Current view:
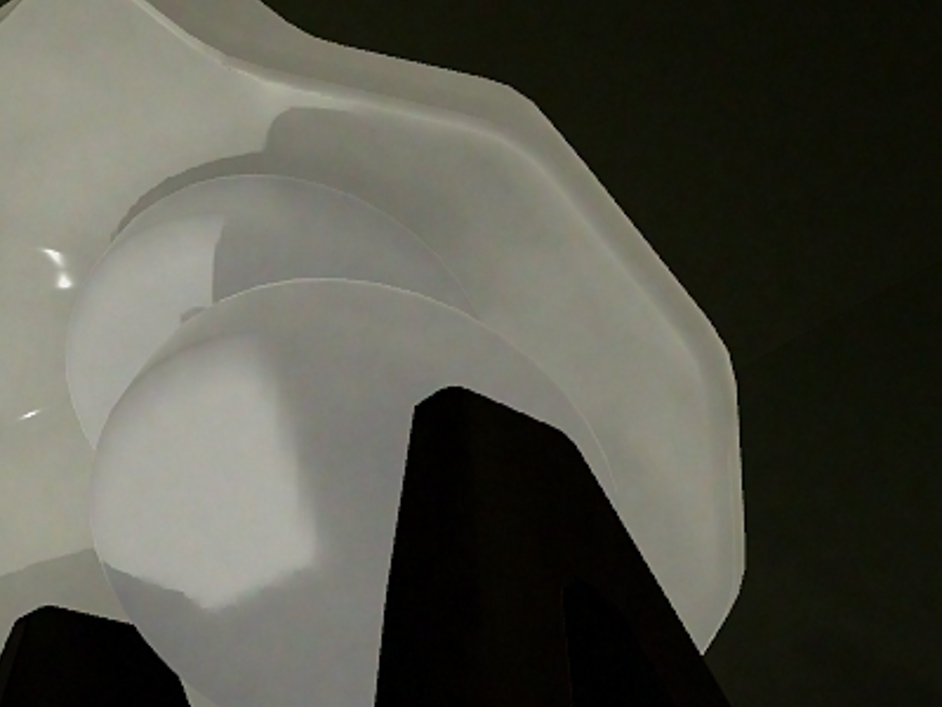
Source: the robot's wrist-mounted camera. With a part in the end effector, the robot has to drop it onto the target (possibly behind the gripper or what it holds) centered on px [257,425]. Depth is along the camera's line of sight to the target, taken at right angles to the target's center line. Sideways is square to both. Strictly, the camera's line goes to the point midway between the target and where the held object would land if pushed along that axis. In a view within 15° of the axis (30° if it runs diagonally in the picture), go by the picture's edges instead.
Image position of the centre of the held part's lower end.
x=375, y=490

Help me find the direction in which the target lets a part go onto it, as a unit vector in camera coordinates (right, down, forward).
[0.27, -0.63, 0.73]

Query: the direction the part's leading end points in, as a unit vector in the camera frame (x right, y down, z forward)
[0.29, -0.60, 0.74]

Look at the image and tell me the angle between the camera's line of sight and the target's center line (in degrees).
42

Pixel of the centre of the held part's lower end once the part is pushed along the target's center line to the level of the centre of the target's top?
x=428, y=372

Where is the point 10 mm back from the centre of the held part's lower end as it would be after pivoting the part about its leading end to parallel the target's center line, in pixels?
x=340, y=565

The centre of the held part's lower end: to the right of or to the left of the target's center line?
Right

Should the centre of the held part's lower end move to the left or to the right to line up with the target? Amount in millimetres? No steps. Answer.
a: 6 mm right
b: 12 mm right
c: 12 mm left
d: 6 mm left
c

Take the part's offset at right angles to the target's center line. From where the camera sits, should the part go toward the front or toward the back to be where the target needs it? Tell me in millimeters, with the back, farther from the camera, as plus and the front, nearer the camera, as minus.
+16 mm

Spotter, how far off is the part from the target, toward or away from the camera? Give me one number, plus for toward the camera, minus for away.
+16 mm

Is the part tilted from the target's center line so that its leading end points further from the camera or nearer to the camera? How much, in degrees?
1 degree further
